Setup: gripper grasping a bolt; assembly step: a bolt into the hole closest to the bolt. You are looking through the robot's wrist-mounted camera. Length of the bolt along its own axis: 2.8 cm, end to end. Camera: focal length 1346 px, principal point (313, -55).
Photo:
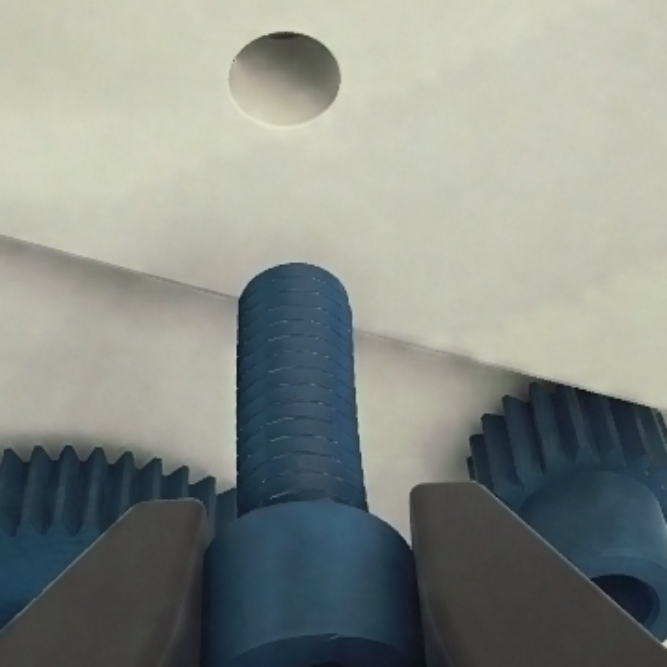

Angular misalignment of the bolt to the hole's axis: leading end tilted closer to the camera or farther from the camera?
closer
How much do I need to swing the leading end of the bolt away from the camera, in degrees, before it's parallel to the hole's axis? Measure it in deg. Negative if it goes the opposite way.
+4
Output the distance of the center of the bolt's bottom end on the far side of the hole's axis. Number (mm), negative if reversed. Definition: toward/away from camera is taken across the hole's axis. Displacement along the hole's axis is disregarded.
+6
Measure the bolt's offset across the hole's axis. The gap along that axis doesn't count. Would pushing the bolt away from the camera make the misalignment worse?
Yes
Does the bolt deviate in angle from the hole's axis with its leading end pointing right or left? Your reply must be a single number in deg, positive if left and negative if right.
0
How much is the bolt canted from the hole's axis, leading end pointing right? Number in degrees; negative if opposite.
0
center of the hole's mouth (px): (284, 81)
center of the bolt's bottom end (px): (294, 304)
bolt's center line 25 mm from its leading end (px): (312, 653)
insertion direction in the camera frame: [-0.04, -0.45, 0.89]
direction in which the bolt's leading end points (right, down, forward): [-0.05, -0.51, 0.86]
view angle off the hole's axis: 32°
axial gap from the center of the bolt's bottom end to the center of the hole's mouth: 20 mm
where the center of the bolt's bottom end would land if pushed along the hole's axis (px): (287, 137)
